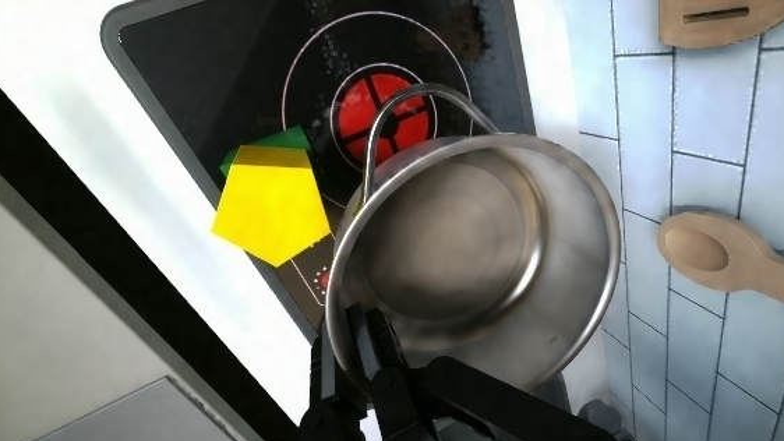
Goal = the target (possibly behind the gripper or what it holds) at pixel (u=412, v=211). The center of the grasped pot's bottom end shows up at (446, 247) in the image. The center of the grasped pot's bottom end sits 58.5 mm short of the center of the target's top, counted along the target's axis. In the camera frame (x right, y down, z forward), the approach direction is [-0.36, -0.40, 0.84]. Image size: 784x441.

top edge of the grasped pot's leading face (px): (445, 147)
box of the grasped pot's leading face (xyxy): [346, 147, 532, 331]
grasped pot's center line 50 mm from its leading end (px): (488, 295)
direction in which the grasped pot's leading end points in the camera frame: [-0.31, -0.38, 0.87]
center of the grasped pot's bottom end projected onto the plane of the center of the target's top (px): (411, 211)
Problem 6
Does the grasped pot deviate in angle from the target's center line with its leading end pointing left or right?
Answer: right
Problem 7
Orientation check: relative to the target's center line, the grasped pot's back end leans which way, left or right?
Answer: left
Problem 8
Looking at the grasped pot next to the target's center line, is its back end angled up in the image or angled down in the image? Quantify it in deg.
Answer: up, 2°
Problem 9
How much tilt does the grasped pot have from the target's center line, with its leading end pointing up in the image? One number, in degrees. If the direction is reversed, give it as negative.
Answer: -2
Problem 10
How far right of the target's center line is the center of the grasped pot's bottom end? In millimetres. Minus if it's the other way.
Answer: -0.7
